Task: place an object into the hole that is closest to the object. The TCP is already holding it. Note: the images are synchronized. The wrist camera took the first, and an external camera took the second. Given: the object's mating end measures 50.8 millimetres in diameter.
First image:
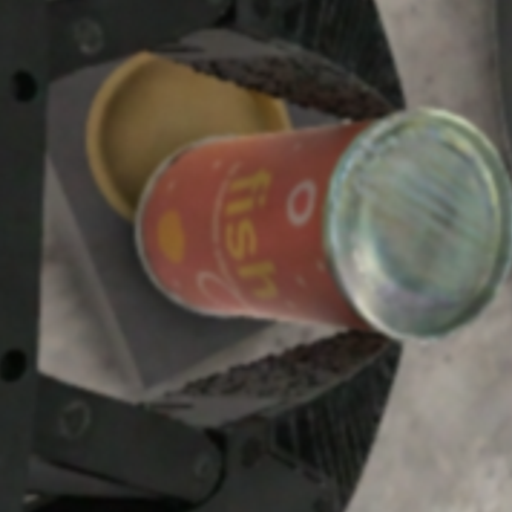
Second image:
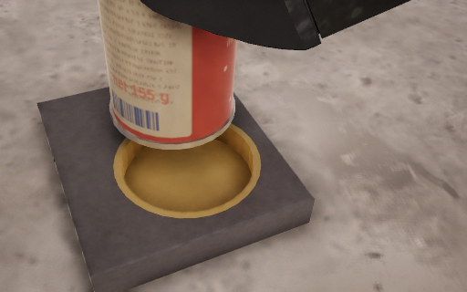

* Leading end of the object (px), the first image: [233, 225]
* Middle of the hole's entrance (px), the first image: [201, 143]
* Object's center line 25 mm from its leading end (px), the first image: [280, 225]
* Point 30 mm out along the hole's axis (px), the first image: [257, 137]
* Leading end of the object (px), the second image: [173, 107]
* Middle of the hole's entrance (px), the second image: [188, 160]
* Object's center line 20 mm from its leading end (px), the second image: [172, 66]
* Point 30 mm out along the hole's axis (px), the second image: [186, 99]
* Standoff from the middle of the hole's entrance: 8 mm
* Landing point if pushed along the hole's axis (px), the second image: [173, 121]
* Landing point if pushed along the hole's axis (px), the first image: [219, 225]
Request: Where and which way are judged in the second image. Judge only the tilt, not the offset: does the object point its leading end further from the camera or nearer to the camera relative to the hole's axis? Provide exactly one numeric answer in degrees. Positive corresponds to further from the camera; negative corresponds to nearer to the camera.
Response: 0.4
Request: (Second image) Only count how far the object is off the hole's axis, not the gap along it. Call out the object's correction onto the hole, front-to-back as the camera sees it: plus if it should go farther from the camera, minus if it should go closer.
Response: -24 mm
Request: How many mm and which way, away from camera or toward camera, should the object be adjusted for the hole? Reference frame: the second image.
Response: 24 mm toward the camera.
